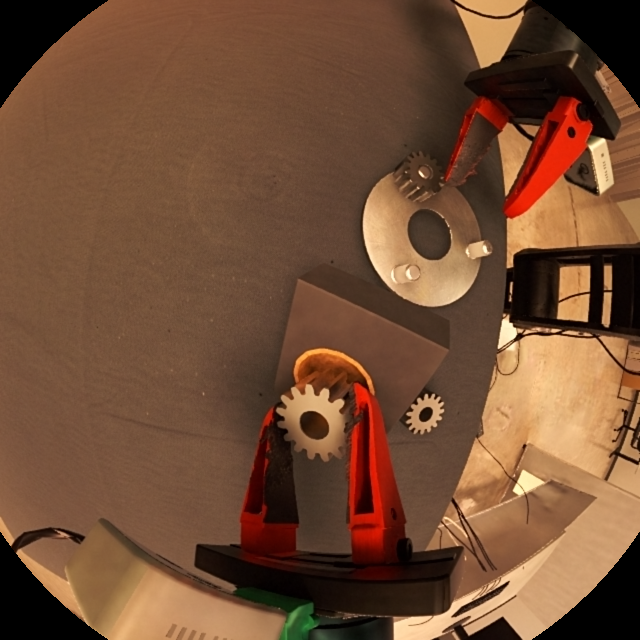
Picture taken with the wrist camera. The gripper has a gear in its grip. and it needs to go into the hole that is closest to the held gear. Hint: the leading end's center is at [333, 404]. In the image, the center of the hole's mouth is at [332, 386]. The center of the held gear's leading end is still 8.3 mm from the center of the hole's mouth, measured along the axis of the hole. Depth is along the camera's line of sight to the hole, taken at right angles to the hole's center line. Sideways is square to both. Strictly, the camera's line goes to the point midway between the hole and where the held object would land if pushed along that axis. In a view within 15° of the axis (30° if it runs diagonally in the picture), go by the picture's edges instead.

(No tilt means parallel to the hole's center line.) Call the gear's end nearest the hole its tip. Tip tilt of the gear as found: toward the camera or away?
As found, the tip is tilted 18° away from the camera.

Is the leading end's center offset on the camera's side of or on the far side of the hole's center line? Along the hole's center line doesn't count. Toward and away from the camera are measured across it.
far side

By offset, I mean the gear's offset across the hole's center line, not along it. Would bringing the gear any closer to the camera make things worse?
No
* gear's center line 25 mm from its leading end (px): [314, 424]
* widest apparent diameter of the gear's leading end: 76 px
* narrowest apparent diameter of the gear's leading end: 64 px
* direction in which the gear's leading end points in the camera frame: [0.40, -0.10, 0.91]
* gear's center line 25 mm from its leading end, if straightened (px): [313, 437]
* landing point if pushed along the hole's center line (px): [338, 395]
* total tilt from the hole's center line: 19°
